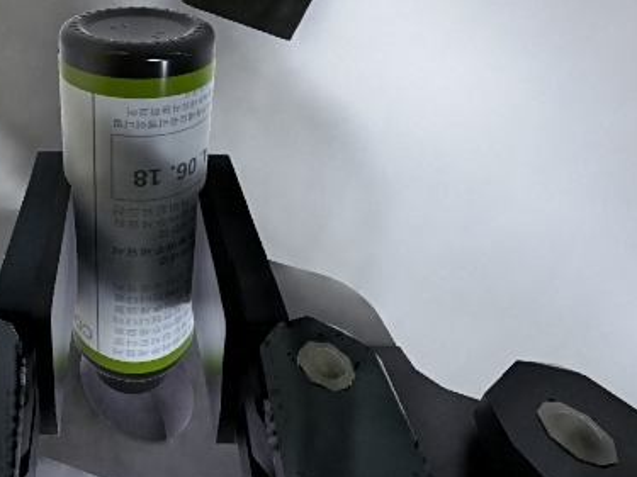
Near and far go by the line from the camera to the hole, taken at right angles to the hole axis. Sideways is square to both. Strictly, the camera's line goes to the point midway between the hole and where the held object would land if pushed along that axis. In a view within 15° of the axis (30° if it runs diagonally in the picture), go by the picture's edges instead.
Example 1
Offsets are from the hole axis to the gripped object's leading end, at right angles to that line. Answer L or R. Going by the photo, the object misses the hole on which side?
L

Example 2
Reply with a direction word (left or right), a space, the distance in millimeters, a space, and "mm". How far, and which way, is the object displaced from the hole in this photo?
left 2.9 mm

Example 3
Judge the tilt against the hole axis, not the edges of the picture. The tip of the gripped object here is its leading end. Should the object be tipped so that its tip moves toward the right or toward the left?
Its tip should move toward the left.

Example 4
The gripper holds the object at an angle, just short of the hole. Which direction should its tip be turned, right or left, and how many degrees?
Left, 17 degrees

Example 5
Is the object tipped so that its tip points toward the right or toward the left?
Its tip points toward the right.
